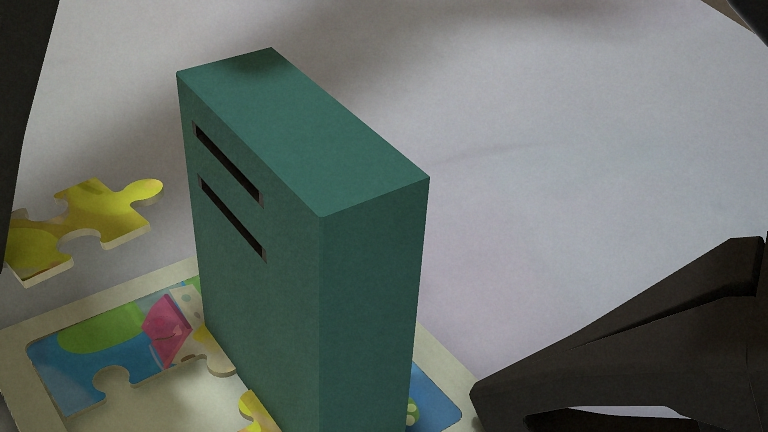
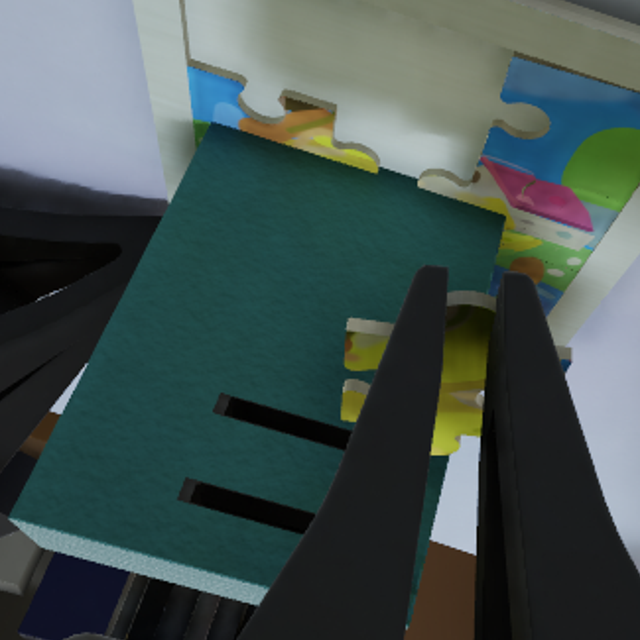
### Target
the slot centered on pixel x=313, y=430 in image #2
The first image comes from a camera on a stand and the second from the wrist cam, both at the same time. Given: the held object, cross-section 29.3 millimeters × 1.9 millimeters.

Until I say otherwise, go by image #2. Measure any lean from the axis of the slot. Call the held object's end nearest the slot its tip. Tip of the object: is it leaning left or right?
Right.
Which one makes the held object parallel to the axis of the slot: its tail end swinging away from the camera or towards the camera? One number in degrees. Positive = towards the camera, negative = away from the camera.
+2
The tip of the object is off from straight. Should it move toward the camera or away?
away
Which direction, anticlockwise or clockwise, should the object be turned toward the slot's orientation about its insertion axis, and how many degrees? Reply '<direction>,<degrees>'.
clockwise,8
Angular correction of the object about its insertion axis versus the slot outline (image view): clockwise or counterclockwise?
clockwise
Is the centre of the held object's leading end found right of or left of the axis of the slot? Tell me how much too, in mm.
19 mm right
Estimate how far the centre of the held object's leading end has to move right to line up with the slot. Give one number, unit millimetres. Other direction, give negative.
-19
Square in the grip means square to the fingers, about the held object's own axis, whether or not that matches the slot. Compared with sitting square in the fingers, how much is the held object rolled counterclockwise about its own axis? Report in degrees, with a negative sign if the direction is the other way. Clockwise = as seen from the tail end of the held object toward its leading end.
-1
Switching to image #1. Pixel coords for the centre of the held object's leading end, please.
(161, 184)
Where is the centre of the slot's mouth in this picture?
(230, 216)
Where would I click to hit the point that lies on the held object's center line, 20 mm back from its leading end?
(83, 219)
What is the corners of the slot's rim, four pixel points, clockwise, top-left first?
(200, 177), (261, 246), (262, 258), (202, 188)
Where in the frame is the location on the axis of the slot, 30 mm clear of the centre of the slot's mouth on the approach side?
(104, 260)
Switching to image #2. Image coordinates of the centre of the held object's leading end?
(428, 449)
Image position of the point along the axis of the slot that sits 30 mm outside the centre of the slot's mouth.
(328, 368)
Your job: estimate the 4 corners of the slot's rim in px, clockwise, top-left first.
(231, 396), (400, 446), (395, 464), (223, 414)
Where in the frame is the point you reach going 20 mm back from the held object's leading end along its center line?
(442, 401)
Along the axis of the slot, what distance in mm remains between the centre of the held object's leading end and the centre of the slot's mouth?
9 mm
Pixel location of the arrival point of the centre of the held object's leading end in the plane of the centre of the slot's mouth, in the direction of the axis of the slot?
(419, 463)
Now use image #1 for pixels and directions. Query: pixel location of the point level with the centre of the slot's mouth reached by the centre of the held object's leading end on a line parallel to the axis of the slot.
(194, 174)
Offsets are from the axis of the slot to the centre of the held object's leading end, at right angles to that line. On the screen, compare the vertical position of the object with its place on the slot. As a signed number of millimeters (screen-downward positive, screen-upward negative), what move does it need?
+12 mm
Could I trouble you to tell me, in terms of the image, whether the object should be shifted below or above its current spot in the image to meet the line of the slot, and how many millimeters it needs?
Below, 12 mm
